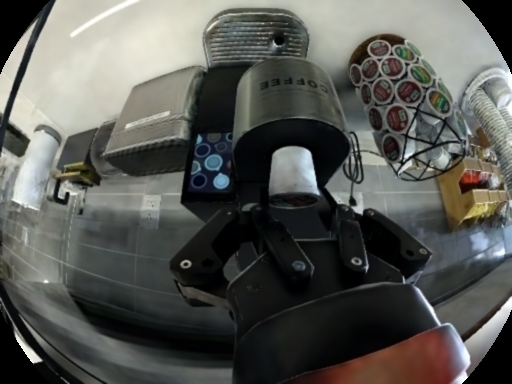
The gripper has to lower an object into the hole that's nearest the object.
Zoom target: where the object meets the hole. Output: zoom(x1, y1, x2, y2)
zoom(220, 70, 360, 210)
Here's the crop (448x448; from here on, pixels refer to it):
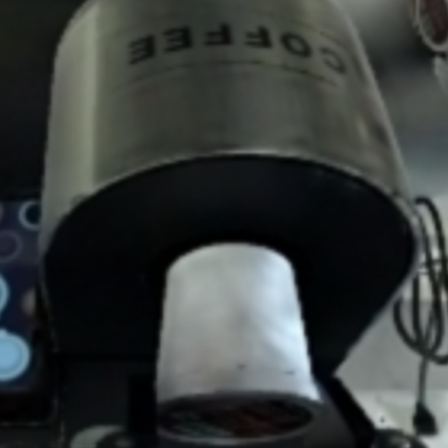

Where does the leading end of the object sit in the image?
(229, 271)

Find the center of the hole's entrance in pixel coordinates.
(228, 279)

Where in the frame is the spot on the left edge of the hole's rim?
(142, 286)

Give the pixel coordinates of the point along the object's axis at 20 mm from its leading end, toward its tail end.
(231, 334)

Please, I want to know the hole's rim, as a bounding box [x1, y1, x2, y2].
[142, 231, 313, 317]

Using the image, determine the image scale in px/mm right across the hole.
3.1

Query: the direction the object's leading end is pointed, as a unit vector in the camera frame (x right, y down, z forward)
[0.03, -0.95, 0.31]

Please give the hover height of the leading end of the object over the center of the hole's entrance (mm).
7.8

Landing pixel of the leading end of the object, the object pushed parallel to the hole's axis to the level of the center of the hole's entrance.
(227, 248)

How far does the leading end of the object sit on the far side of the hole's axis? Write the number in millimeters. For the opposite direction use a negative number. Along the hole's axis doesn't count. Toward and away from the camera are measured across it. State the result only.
-18.4
